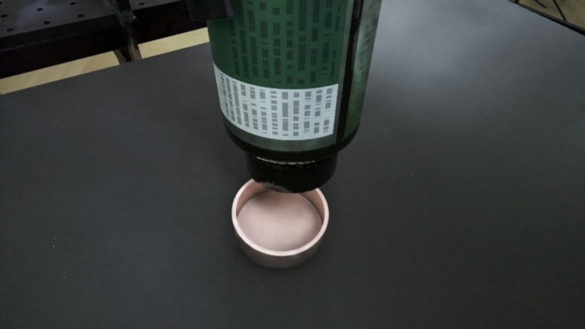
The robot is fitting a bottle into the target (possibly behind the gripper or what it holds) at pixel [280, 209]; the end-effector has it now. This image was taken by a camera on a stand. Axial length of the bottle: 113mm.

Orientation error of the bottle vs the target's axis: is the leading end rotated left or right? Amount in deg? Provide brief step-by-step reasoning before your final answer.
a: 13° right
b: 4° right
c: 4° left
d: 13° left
Leading end at [291, 160]
50 mm back along its center line: [291, 73]
If it were straight, that would be at [300, 83]
The difference has a component of 9.4 px left
At about 2.38 px/mm, that's 9.4 / 2.38 = 3.9 mm
Its back end leans asin(3.9 / 50) = 4° that way, so its leading end points right
So: b

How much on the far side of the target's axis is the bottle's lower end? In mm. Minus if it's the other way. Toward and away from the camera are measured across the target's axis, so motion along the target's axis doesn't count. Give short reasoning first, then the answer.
Leading end at [291, 160], target at [280, 209]
Gap along the axis ≈ 21.4 mm
Pushed straight in, it lands at [288, 184]
Its miss has a component of 25.8 px to the far side
Scale that way ≈ 1.47 px/mm
Offset = 25.8 / 1.47 = 17.6 mm
So: +17.6

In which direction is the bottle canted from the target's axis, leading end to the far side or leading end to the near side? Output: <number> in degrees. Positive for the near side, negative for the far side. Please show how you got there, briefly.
If it were straight, the bottle would be seen about 40° from end-on
It's seen about 48° from end-on
Its back end leans 48 - 40 = 8° to the far side, so its leading end points to the near side
So: +8

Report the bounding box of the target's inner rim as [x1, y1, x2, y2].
[235, 174, 324, 251]

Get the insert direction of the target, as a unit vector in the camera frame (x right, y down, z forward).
[-0.08, 0.63, 0.77]

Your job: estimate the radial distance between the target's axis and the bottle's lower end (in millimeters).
17.8
